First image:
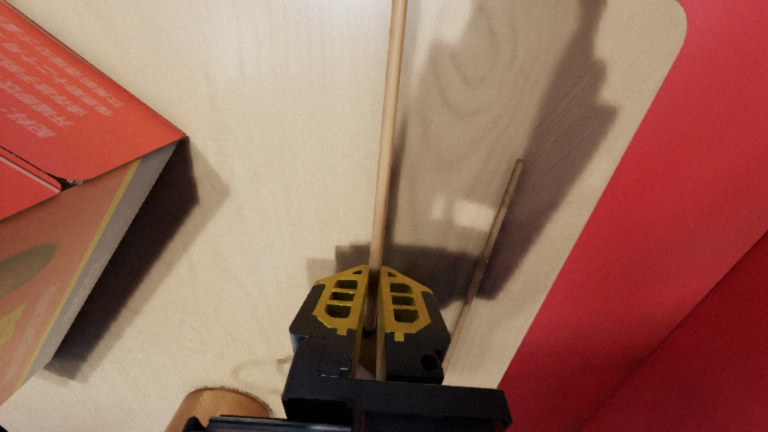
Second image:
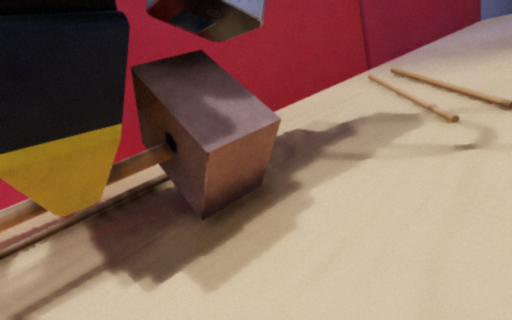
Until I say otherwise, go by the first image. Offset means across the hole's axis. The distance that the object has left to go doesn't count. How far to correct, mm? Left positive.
2 mm
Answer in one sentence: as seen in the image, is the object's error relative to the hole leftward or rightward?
Its error is rightward.
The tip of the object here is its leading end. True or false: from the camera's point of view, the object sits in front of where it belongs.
False
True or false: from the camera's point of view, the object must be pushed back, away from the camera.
False
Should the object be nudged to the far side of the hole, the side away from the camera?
No
